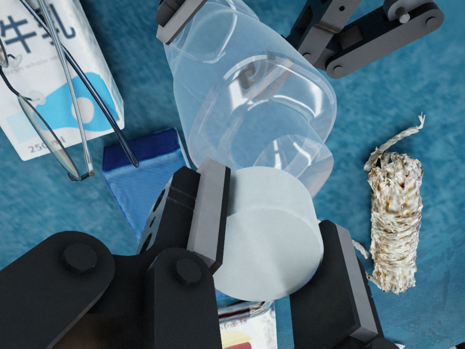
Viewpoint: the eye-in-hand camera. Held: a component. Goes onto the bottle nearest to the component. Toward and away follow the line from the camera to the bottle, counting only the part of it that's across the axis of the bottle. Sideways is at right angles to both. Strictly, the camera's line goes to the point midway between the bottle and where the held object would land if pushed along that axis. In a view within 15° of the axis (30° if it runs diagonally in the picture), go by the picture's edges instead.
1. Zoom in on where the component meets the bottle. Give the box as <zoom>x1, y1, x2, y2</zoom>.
<zoom>180, 90, 420, 330</zoom>
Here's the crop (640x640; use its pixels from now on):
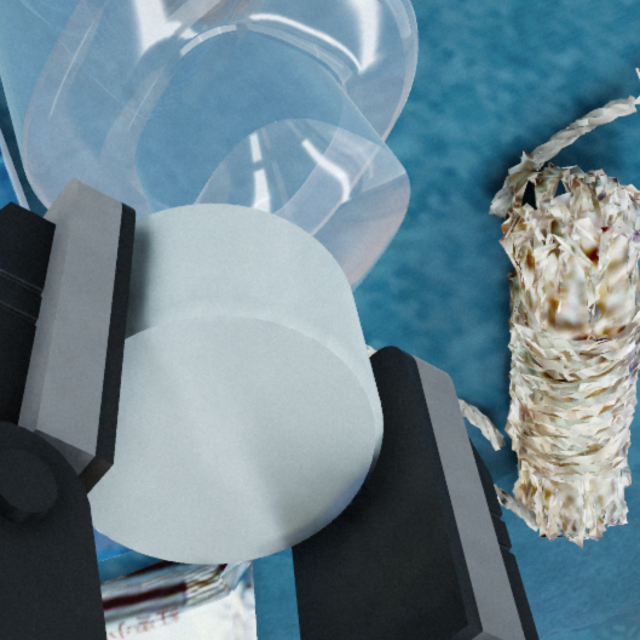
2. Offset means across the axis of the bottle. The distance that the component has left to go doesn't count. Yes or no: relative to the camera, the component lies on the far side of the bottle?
Yes
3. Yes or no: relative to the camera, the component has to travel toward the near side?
Yes
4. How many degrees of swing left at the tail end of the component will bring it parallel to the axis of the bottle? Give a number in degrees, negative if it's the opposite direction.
-11
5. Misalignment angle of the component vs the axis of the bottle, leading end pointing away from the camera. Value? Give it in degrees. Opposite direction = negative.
7
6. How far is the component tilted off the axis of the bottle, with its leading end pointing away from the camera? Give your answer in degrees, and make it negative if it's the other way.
7
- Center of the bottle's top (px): [293, 229]
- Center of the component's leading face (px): [206, 336]
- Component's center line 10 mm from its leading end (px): [209, 394]
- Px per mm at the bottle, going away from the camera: 6.9
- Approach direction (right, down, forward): [-0.22, -0.54, 0.81]
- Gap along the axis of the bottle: 5 mm
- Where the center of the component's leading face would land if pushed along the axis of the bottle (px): [195, 309]
